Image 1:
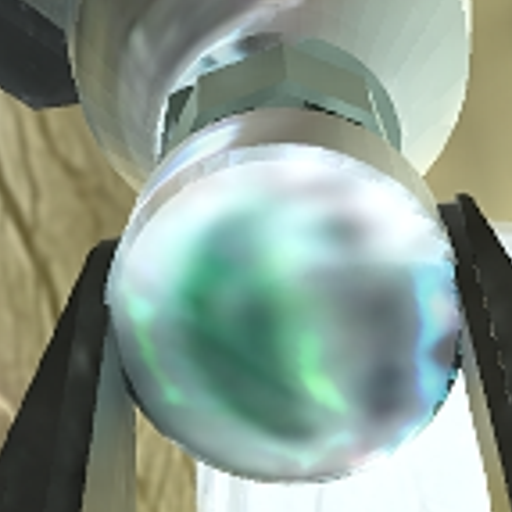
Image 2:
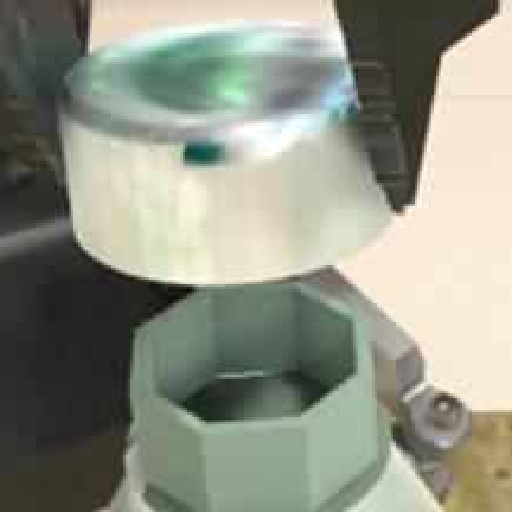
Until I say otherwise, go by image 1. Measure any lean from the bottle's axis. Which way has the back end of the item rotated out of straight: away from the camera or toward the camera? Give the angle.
Toward the camera, 8°
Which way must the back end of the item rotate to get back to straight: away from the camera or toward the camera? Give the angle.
Away from the camera, 8°
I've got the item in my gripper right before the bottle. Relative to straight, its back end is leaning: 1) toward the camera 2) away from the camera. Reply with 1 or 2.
1
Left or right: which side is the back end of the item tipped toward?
Left
